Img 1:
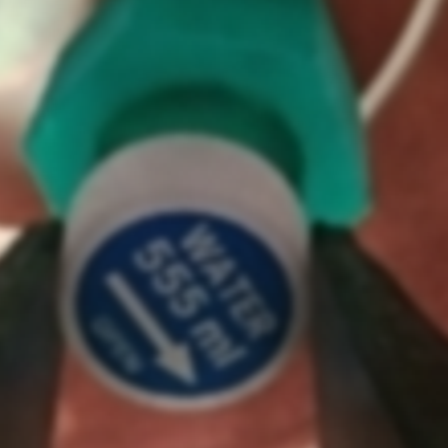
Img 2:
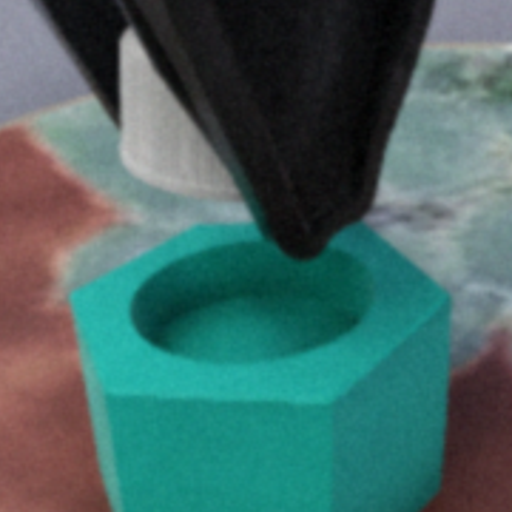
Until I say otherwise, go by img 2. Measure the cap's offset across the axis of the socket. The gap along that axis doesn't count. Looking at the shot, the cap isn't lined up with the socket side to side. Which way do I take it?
Left
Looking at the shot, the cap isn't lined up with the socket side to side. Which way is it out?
Right
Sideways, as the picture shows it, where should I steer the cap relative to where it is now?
Further left
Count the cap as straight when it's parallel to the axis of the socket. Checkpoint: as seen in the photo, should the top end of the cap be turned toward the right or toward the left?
left
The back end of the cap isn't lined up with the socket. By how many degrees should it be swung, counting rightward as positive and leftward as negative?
-7°
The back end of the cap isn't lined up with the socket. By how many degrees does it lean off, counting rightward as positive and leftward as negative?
+7°
